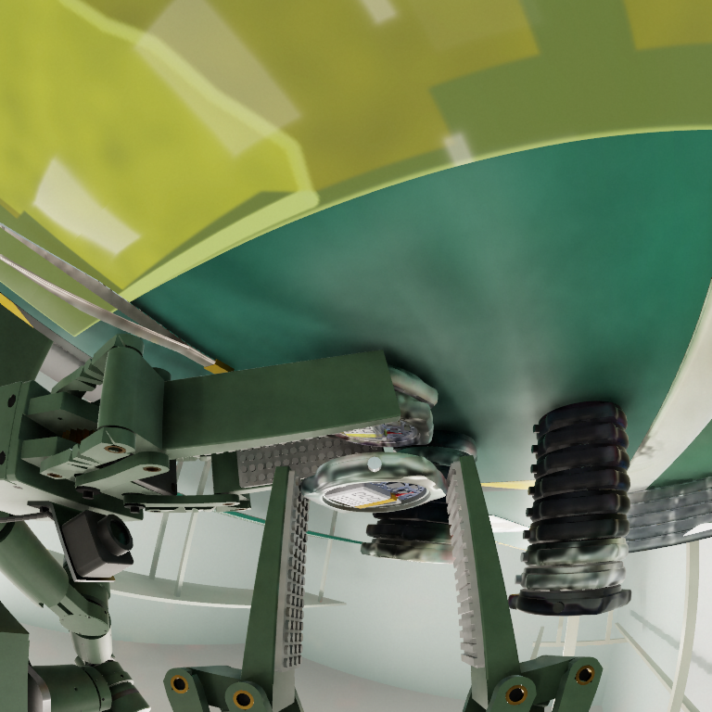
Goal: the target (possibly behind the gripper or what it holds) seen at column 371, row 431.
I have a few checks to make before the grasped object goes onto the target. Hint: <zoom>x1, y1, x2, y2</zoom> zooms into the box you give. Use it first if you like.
<zoom>260, 350, 490, 580</zoom>
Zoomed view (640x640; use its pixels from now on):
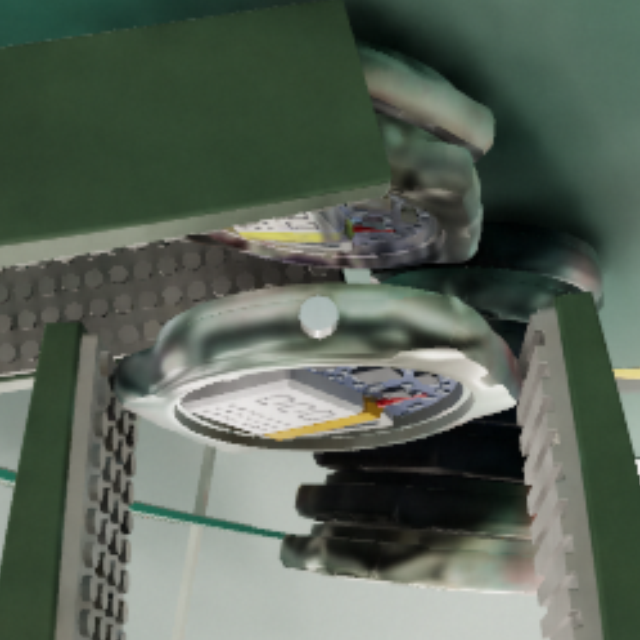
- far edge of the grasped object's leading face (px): (316, 393)

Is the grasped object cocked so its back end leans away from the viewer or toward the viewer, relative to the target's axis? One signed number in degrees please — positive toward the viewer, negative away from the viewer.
9

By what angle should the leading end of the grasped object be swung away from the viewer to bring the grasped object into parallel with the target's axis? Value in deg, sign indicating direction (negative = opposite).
-9
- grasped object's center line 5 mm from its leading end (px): (323, 380)
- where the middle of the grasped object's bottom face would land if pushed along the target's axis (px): (338, 219)
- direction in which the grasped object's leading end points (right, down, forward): [-0.01, -0.78, 0.63]
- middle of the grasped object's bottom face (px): (321, 344)
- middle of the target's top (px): (310, 226)

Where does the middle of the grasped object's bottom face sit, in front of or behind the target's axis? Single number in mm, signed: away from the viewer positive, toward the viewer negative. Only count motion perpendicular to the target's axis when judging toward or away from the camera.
-4.5
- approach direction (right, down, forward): [0.15, -0.85, 0.50]

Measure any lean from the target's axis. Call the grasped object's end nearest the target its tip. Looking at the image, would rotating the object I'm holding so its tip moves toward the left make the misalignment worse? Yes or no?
Yes

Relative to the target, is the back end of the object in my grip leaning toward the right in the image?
Yes
